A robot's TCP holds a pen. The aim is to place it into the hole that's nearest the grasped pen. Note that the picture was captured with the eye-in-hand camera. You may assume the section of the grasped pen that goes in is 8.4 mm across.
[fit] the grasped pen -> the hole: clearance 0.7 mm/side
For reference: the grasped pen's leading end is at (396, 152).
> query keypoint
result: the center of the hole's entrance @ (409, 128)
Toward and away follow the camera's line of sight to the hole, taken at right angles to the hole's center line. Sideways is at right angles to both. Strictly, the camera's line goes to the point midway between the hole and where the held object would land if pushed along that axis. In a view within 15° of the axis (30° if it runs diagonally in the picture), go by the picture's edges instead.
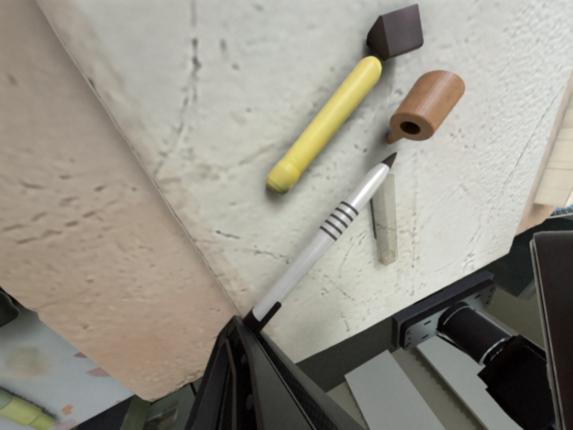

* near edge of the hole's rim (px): (413, 122)
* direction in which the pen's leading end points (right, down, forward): [0.65, -0.76, 0.00]
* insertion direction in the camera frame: [0.54, -0.83, -0.16]
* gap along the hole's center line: 12.4 mm
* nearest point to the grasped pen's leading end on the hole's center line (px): (393, 150)
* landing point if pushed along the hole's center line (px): (412, 129)

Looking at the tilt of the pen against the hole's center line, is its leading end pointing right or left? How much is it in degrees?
right, 4°

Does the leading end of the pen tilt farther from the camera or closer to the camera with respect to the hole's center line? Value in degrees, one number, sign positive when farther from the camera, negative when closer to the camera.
+11

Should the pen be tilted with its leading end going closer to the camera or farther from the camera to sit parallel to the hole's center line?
closer
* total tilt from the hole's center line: 12°
